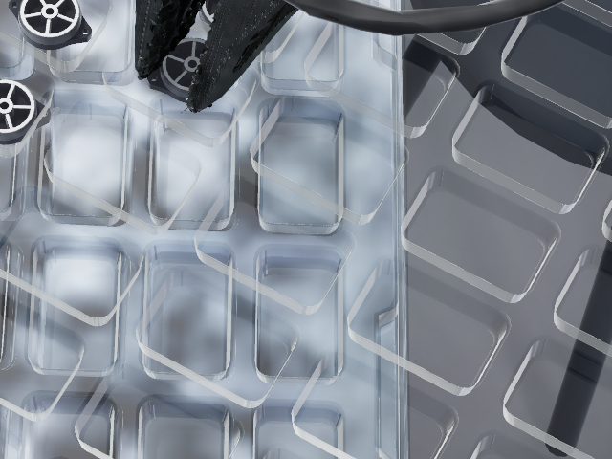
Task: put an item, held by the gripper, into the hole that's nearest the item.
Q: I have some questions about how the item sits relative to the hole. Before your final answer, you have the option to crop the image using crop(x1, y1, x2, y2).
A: crop(60, 0, 360, 300)
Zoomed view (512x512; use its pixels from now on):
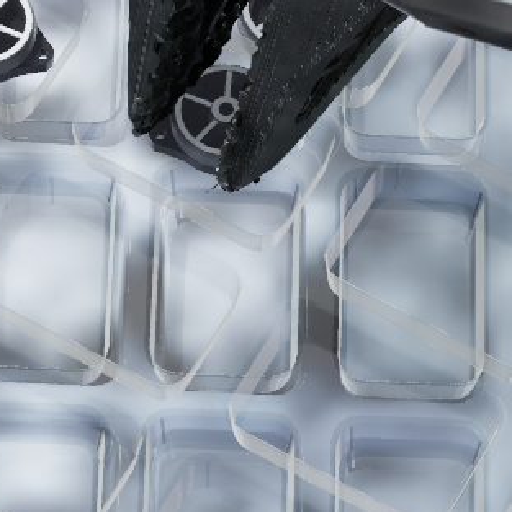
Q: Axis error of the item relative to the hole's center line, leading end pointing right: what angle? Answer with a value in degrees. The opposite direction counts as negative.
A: +0.9
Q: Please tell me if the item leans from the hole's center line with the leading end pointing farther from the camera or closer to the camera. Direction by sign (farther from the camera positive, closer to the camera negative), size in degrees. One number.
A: +1.3
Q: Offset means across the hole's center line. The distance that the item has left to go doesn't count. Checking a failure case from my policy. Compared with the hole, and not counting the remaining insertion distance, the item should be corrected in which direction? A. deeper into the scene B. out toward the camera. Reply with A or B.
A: A
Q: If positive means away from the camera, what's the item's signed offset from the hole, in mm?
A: -0.9 mm
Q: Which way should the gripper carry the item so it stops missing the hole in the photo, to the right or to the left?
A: It should carry it to the left.
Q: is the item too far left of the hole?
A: no
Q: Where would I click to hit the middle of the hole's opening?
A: (204, 129)
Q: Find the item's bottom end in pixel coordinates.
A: (225, 127)
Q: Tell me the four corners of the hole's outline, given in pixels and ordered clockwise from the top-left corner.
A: (137, 18), (348, 126), (273, 243), (59, 133)
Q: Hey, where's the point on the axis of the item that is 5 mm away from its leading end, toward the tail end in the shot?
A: (226, 113)
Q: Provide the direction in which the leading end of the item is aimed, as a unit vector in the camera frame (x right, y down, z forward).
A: [-0.06, 0.41, 0.91]
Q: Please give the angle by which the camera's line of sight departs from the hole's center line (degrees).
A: 29.3°
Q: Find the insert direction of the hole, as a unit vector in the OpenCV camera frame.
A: [-0.07, 0.43, 0.90]
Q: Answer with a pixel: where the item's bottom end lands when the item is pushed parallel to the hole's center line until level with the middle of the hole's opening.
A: (225, 135)
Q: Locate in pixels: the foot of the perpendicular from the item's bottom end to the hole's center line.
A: (204, 121)
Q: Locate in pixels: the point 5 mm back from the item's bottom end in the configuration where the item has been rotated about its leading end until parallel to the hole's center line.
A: (226, 113)
